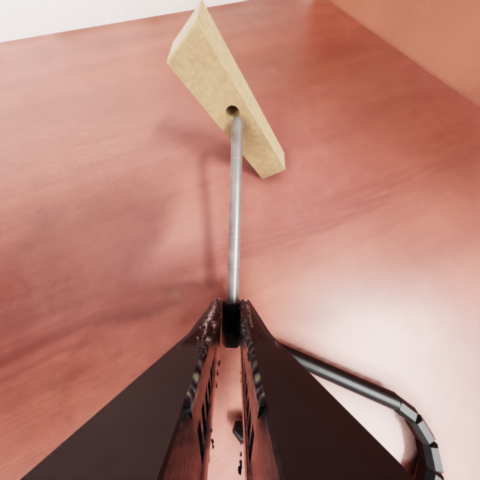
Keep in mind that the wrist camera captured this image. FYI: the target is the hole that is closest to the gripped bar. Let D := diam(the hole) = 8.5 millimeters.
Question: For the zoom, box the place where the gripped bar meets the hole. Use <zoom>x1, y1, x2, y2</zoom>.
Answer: <zoom>180, 80, 280, 180</zoom>
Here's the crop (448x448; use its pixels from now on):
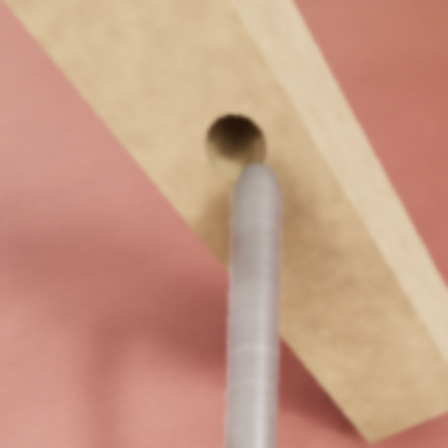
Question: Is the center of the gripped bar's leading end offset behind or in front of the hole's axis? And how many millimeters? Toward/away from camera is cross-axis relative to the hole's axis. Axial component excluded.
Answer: behind, 1 mm
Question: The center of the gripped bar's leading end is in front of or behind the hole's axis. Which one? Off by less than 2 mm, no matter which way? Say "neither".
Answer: neither
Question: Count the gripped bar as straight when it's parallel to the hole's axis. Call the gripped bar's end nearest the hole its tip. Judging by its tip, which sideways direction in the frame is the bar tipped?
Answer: Left
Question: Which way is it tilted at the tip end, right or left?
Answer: left
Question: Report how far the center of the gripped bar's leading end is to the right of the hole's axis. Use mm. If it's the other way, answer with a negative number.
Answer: 3
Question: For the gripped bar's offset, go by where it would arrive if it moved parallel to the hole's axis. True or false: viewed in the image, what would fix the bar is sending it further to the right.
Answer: False
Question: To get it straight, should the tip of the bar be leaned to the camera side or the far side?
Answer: Lean it 16° to the far side.
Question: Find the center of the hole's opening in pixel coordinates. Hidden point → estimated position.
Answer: (235, 148)
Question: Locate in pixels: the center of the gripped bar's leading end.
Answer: (257, 176)
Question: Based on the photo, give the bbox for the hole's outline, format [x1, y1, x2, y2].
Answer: [205, 113, 266, 180]
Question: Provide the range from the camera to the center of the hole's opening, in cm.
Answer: 12.7 cm
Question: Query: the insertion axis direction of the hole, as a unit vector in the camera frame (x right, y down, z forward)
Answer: [0.04, -0.94, 0.33]
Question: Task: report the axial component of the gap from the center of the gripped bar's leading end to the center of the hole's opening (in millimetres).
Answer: 3 mm
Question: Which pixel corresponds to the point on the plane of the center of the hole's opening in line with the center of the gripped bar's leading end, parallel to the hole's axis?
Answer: (258, 161)
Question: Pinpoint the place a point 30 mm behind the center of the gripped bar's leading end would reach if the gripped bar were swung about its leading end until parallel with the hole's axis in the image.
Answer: (246, 344)
